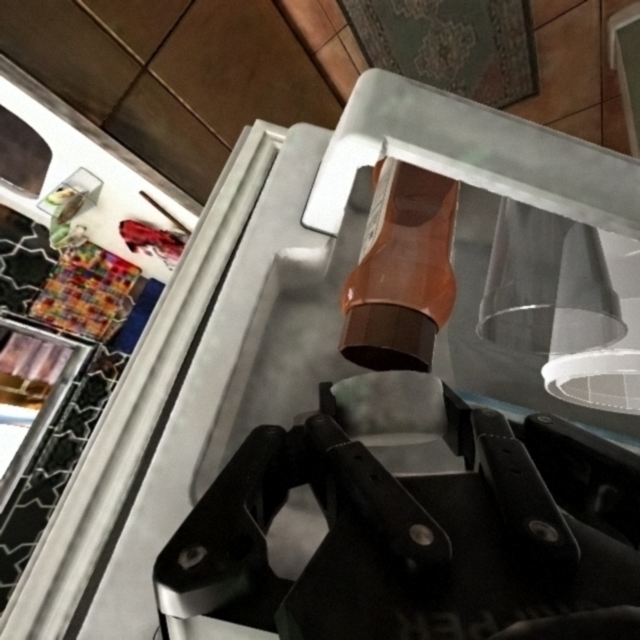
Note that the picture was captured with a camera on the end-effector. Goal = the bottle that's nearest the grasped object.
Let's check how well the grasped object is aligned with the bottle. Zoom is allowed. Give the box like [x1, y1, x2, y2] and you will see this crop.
[320, 300, 490, 470]
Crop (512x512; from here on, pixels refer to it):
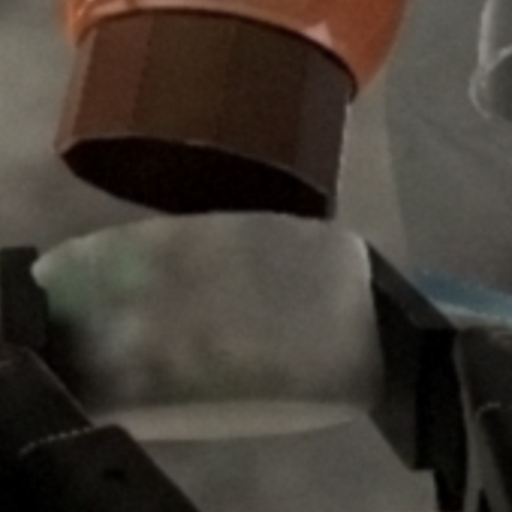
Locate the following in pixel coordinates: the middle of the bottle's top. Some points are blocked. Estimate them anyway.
[189, 186]
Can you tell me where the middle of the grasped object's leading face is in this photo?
[193, 266]
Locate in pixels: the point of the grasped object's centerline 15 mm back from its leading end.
[204, 360]
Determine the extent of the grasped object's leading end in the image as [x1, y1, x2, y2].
[29, 211, 364, 307]
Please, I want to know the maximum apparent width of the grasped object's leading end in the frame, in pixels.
335
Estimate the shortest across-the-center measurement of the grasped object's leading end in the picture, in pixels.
93
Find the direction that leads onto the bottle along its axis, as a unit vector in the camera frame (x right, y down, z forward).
[0.24, -0.90, 0.35]
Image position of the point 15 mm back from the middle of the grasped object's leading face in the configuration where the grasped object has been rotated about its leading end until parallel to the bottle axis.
[177, 359]
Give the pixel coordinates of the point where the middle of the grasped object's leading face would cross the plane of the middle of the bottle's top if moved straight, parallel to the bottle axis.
[205, 193]
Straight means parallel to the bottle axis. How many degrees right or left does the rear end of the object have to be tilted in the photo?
16° left.
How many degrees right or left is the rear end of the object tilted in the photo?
16° right.
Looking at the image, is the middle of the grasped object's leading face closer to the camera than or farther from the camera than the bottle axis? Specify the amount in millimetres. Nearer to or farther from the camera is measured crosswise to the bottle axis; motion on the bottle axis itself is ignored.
2.3 mm farther
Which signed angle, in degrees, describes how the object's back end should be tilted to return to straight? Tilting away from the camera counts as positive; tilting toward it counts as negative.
+6°
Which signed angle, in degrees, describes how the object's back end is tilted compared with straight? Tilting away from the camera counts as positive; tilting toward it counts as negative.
-6°
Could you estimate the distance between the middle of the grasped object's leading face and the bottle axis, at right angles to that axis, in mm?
3.7
